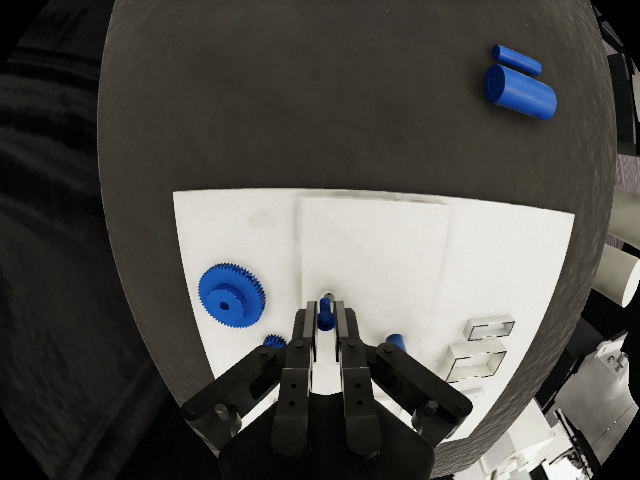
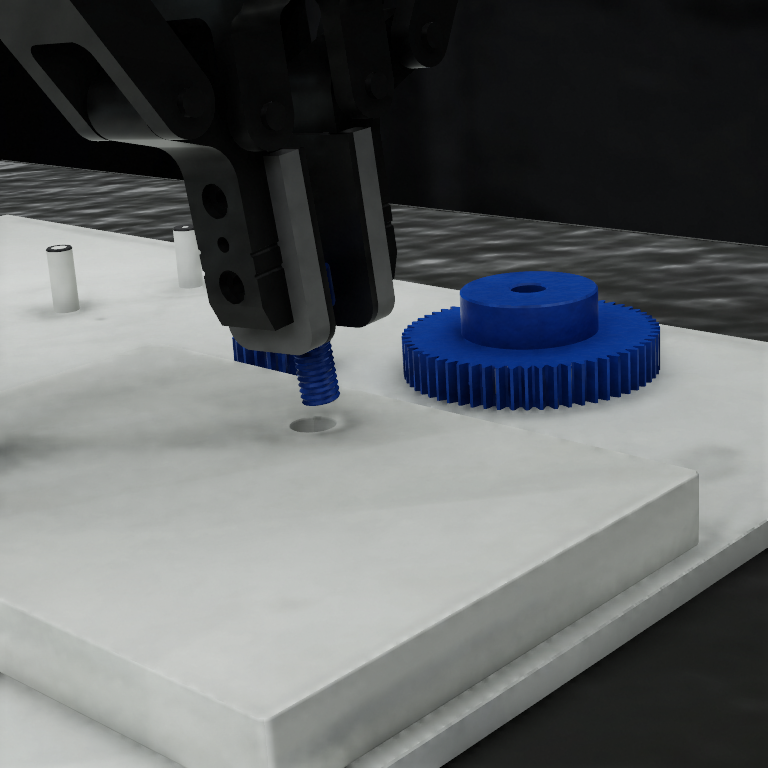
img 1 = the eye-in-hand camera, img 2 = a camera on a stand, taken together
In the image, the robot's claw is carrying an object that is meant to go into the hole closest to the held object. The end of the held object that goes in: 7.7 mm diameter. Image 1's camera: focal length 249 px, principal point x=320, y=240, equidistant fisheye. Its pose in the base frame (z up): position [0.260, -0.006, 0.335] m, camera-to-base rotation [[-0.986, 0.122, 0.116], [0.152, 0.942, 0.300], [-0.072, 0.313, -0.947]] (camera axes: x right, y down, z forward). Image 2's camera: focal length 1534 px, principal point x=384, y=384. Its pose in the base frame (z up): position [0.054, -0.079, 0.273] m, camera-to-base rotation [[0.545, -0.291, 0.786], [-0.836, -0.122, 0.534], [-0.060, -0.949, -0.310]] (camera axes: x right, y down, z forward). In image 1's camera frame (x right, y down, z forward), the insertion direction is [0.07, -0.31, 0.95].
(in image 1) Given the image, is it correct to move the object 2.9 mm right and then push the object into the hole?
Not yet. Tilt the object's tail end 5 deg left and 3 deg towards the camera, pivoting on its leading end. Then make that move, and push it straight in.
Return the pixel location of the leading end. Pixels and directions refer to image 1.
x=324, y=301
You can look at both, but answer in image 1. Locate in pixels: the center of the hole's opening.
x=328, y=298
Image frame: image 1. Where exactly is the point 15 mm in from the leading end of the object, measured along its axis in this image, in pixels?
x=325, y=313
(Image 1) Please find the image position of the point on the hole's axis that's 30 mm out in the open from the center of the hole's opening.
x=327, y=322
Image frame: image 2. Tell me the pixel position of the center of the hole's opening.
x=313, y=423
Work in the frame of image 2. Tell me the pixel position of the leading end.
x=321, y=398
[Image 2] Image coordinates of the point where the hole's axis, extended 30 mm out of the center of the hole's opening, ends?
x=301, y=275
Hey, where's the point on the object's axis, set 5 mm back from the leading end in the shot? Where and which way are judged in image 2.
x=316, y=374
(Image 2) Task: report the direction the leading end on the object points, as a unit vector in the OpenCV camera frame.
[0.15, 0.93, 0.33]
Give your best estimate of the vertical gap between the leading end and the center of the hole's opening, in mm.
4.3
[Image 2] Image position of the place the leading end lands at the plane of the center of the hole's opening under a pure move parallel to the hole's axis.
x=322, y=419
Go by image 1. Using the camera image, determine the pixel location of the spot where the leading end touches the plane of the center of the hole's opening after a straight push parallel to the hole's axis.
x=325, y=298
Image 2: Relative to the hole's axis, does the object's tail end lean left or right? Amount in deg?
6 deg left
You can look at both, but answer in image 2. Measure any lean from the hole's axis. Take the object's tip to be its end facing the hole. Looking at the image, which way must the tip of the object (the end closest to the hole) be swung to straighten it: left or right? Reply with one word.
left
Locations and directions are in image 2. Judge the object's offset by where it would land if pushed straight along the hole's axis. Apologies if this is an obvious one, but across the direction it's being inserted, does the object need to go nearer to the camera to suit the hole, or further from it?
nearer
